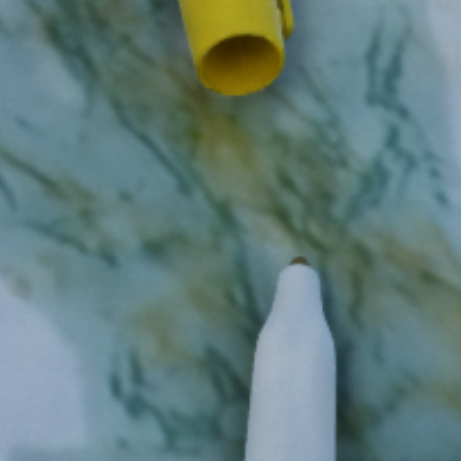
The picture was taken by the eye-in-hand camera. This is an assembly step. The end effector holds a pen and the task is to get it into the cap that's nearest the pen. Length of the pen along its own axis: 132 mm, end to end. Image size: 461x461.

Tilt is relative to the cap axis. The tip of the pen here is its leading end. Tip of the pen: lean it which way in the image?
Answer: Left

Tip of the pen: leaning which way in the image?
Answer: Right

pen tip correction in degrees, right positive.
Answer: -12

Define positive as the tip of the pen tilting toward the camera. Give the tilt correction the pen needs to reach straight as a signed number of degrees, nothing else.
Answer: 4

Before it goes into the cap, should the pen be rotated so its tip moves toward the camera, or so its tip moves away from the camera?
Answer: It should be rotated so its tip moves toward the camera.

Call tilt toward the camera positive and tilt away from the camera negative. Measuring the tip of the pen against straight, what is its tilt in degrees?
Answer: -4°

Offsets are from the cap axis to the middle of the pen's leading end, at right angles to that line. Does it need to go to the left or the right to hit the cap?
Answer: left

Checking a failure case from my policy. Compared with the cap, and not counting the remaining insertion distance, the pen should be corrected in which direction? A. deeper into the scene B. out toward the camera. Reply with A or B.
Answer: B

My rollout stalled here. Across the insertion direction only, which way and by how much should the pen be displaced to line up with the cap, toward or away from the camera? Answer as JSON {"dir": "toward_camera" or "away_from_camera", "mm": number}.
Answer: {"dir": "toward_camera", "mm": 3}

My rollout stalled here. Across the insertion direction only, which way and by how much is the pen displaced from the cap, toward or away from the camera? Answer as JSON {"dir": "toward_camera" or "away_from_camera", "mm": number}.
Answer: {"dir": "away_from_camera", "mm": 3}
